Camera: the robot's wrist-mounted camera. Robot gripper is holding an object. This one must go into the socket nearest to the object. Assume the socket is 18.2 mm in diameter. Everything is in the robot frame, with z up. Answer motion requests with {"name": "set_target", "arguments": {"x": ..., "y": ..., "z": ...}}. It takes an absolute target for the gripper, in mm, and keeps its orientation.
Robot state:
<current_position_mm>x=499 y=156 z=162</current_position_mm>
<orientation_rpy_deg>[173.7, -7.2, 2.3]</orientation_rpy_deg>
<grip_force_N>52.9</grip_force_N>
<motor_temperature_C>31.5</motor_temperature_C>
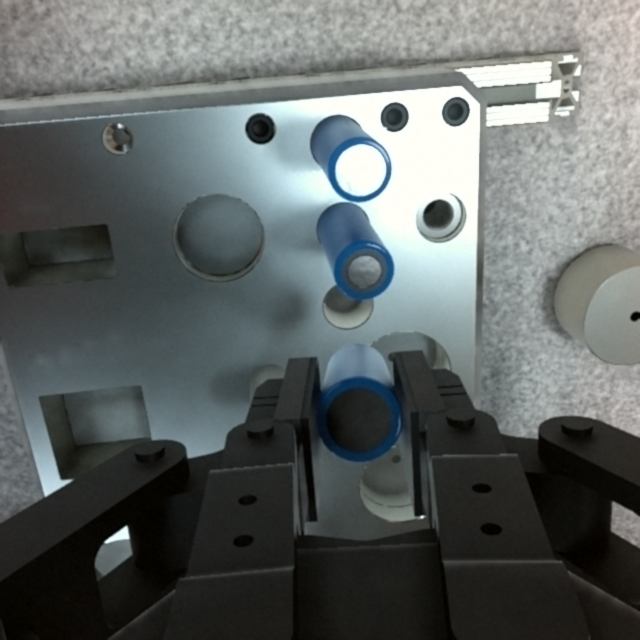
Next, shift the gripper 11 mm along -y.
{"name": "set_target", "arguments": {"x": 499, "y": 145, "z": 162}}
